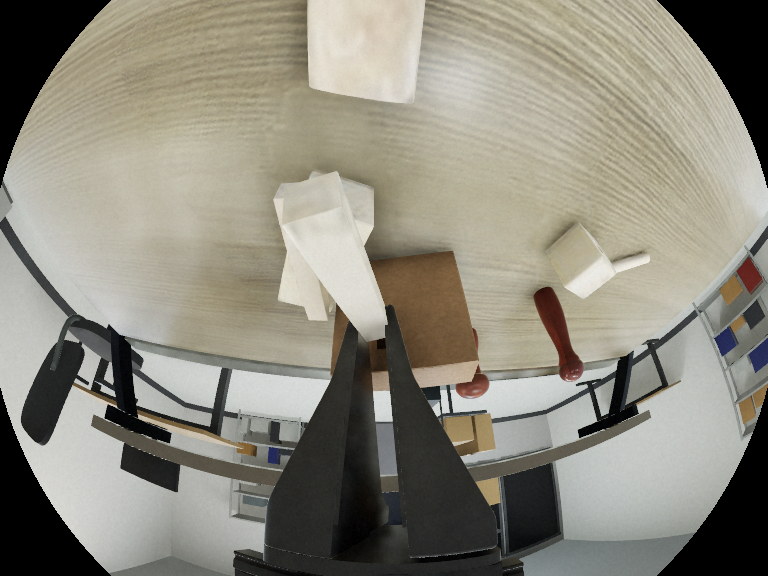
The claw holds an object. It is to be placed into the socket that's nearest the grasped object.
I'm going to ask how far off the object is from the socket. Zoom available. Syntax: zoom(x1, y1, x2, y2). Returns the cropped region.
zoom(310, 250, 480, 420)
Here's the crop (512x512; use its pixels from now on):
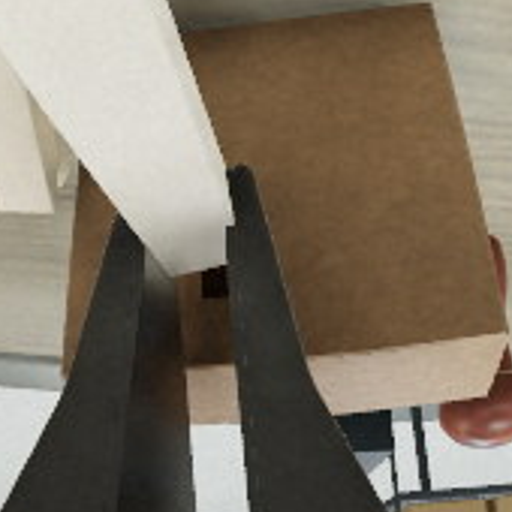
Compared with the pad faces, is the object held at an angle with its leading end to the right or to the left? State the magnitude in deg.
0 degrees
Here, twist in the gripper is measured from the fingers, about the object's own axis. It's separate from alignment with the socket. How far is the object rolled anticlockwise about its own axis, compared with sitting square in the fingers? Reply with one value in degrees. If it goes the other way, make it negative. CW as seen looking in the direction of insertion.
8
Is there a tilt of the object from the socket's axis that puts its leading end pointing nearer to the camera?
no
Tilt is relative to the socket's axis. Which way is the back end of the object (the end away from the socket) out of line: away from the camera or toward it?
Toward it
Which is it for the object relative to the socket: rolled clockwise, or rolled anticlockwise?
anticlockwise
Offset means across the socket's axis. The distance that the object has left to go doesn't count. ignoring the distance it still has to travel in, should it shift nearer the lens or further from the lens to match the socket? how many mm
further from the lens, 7.0 mm
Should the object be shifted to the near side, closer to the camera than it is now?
No
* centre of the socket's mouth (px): [224, 257]
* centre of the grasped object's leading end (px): [201, 232]
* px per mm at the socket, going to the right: 6.6
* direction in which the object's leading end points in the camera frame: [0.14, 0.44, 0.89]
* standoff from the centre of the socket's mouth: 20.0 mm
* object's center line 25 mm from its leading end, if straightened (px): [157, 110]
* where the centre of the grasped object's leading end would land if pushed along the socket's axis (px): [227, 300]
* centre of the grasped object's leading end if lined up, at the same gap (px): [200, 185]
